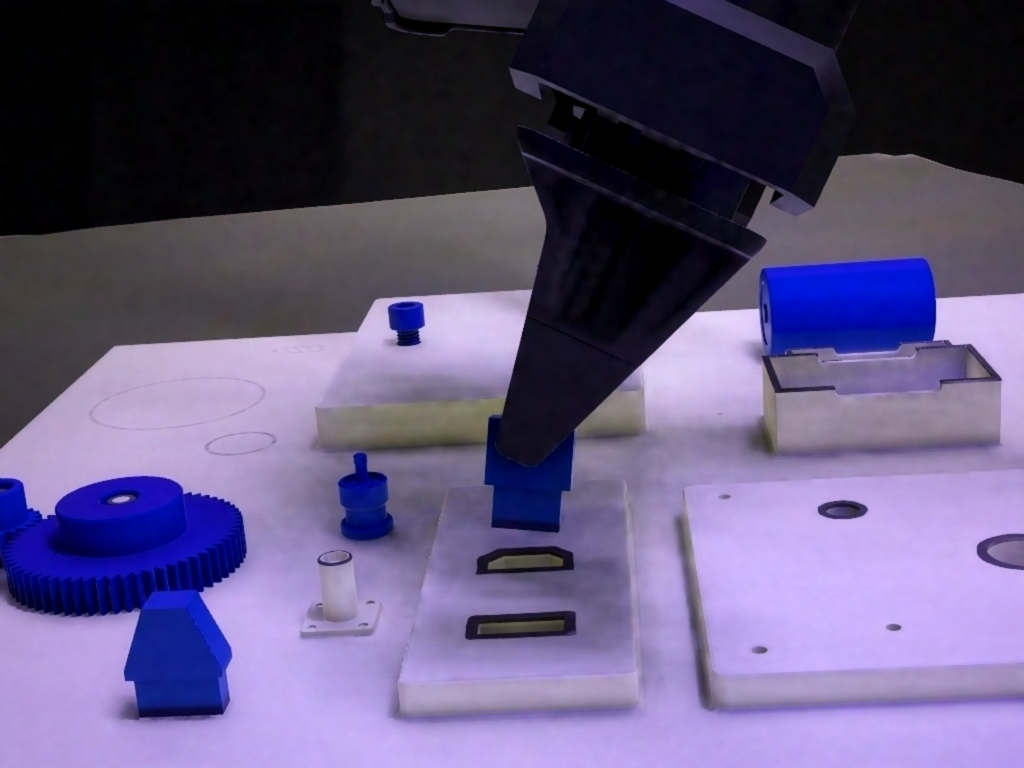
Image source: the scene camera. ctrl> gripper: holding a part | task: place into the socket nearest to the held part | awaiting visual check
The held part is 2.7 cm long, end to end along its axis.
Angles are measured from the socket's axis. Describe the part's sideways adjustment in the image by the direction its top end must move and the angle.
Left, 8°

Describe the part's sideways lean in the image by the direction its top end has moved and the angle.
Right, 8°

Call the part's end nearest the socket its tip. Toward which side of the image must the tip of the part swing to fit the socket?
Right

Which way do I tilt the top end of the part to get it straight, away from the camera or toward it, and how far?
Toward the camera, 14 degrees

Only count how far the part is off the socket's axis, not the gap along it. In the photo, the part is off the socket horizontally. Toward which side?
The right side

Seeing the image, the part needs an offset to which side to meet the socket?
The left
